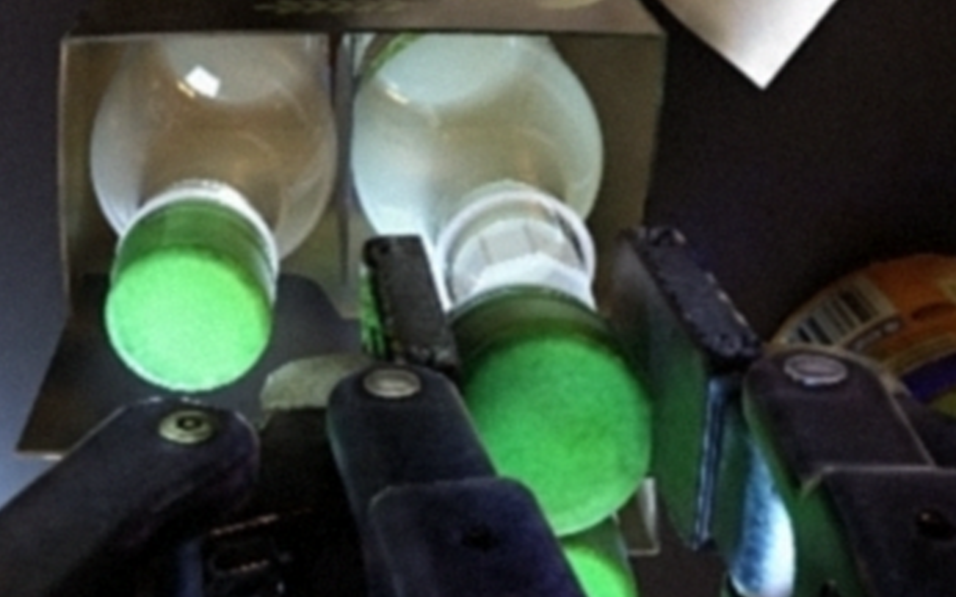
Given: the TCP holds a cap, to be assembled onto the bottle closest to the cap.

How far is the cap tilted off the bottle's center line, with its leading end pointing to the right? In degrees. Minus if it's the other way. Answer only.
-5
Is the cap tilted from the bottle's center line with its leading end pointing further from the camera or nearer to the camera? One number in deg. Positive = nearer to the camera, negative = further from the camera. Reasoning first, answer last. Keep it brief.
If it were straight, the cap would be seen about 30° from end-on
It's seen about 19° from end-on
Its rear end leans 30 - 19 = 11° nearer to the camera, so its leading end points further from the camera
=> -11
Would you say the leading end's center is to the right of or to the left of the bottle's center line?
left
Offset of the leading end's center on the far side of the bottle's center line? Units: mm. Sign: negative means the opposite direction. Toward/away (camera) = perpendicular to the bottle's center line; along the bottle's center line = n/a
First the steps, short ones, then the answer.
Leading end at (518, 386), bottle at (529, 314)
Gap along the axis ≈ 43.0 mm
Pushed straight on, it lands at (477, 244)
Its miss has a component of 81.9 px nearer to the camera
Scale that way ≈ 6.04 px/mm
Offset = 81.9 / 6.04 = 13.6 mm
=> -13.6
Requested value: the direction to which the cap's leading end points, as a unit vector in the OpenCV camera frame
[0.00, -0.18, 0.98]
